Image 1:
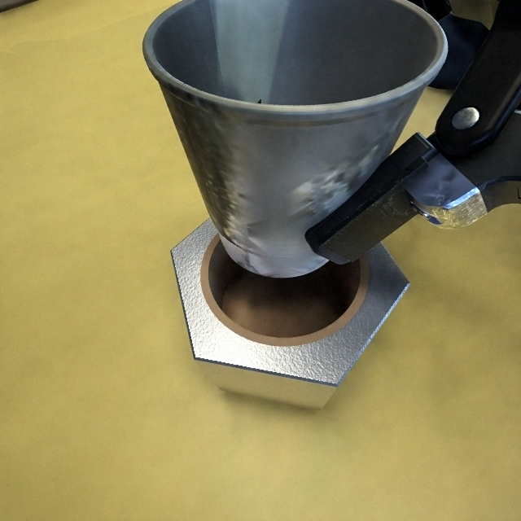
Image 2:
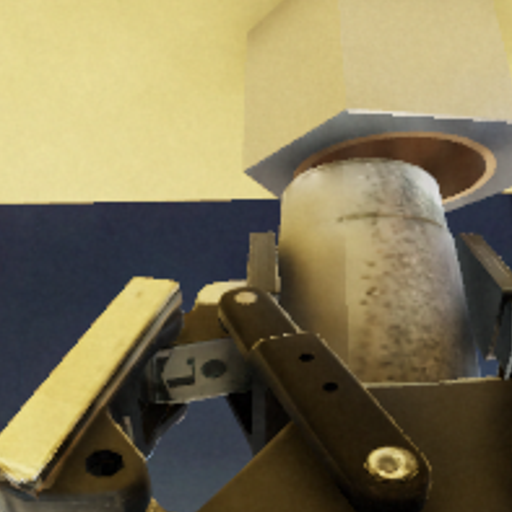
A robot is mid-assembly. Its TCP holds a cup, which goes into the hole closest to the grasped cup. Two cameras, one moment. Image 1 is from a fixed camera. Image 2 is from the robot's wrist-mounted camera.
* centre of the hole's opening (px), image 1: [283, 265]
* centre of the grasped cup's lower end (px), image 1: [280, 229]
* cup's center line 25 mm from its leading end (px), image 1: [283, 183]
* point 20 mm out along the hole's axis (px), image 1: [283, 235]
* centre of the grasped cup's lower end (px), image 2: [359, 191]
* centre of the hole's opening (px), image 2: [394, 178]
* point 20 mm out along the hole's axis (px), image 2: [399, 237]
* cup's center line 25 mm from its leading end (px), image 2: [364, 268]
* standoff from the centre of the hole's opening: 6.4 mm
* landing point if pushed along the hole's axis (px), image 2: [358, 173]
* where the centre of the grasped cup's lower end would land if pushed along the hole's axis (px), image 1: [280, 239]
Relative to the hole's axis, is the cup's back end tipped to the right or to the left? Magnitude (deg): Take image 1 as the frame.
2 deg right
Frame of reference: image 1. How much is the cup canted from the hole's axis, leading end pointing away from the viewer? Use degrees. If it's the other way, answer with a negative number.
-1
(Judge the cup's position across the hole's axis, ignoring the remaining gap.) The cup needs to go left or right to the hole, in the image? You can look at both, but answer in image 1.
Right
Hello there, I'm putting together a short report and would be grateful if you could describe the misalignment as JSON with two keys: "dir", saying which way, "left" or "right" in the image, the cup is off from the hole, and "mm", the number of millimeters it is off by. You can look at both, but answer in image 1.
{"dir": "left", "mm": 1.2}
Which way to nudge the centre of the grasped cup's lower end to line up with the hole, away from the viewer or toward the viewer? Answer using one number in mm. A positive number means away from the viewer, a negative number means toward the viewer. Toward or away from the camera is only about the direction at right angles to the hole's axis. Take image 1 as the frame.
-13.3
